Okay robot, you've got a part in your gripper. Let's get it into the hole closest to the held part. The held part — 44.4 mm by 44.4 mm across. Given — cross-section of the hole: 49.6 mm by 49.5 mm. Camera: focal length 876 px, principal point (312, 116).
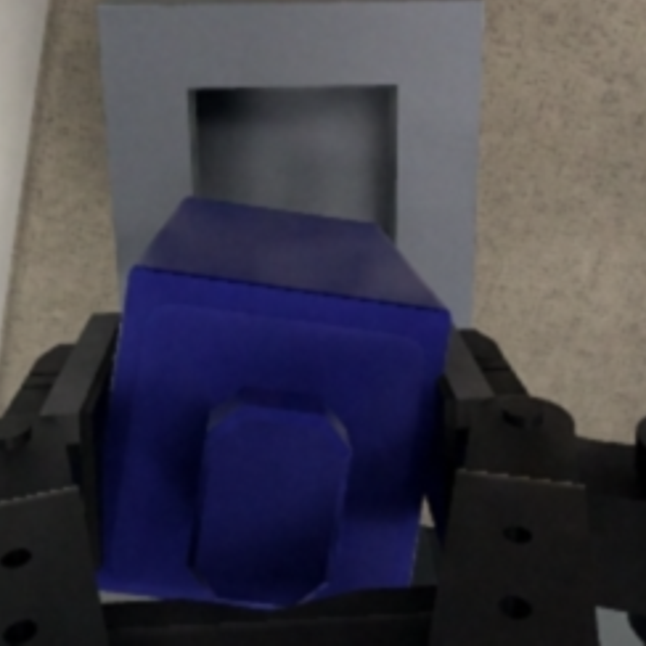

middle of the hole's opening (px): (294, 186)
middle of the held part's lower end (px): (267, 307)
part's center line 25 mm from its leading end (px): (267, 339)
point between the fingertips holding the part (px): (270, 373)
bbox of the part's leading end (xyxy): [153, 194, 380, 417]
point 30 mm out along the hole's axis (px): (295, 235)
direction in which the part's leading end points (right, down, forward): [-0.05, -0.03, 1.00]
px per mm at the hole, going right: 4.2
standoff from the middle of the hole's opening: 21 mm
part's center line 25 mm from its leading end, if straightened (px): (264, 367)
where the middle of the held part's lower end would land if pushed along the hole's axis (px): (269, 266)
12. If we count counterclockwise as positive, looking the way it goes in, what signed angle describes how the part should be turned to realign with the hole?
10.1°
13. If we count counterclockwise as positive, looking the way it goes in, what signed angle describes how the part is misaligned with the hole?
-10.1°
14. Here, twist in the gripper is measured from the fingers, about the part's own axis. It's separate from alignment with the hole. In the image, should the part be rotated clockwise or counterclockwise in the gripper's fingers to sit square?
counterclockwise
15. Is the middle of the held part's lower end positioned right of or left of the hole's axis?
left
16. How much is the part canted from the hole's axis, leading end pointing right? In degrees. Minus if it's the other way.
-1.3
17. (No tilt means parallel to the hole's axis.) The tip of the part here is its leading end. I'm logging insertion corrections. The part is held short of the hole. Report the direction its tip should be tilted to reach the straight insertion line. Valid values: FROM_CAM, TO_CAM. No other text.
TO_CAM
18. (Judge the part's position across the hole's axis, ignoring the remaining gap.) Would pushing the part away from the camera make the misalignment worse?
Yes
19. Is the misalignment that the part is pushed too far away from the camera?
Yes
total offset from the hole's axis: 22 mm
